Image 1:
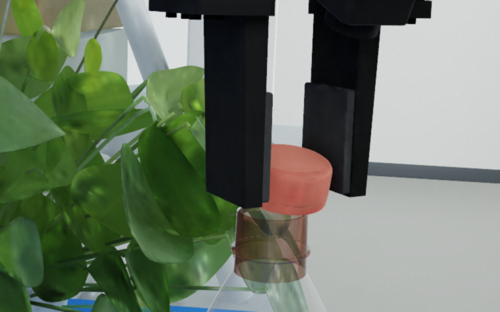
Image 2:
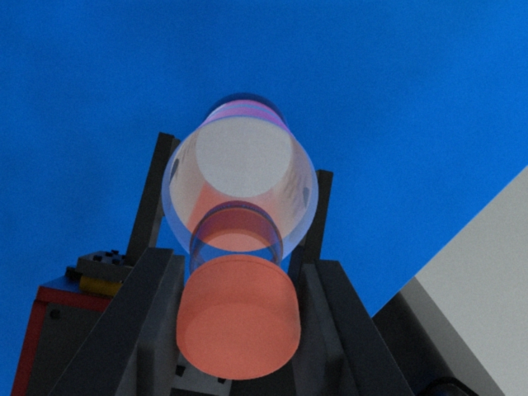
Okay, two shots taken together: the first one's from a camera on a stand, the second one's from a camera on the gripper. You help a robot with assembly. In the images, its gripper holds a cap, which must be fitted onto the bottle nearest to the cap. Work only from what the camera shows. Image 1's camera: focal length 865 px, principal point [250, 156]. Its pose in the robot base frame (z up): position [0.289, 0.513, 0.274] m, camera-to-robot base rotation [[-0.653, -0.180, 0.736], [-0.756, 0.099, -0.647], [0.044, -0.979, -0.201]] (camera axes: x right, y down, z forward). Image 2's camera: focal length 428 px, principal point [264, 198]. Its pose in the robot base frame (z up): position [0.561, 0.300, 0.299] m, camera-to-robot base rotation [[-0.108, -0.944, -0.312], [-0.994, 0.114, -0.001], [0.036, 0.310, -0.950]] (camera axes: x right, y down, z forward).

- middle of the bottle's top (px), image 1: [272, 211]
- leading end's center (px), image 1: [284, 197]
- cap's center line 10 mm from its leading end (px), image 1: [288, 171]
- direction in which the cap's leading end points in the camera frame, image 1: [-0.13, 0.92, 0.37]
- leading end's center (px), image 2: [240, 297]
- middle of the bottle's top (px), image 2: [235, 271]
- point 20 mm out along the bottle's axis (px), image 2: [232, 312]
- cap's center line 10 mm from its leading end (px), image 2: [238, 326]
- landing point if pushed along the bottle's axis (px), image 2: [240, 286]
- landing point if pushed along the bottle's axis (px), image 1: [283, 214]
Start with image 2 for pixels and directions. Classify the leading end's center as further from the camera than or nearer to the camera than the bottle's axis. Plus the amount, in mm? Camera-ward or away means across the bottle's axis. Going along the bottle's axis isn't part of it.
further, 4.5 mm
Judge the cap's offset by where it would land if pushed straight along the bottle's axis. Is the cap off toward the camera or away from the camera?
away from the camera
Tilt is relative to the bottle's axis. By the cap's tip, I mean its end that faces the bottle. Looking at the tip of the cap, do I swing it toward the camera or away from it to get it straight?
Away
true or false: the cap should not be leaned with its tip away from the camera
false
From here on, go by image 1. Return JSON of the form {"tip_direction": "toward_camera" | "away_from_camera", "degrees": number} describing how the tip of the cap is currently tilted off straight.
{"tip_direction": "away_from_camera", "degrees": 10}
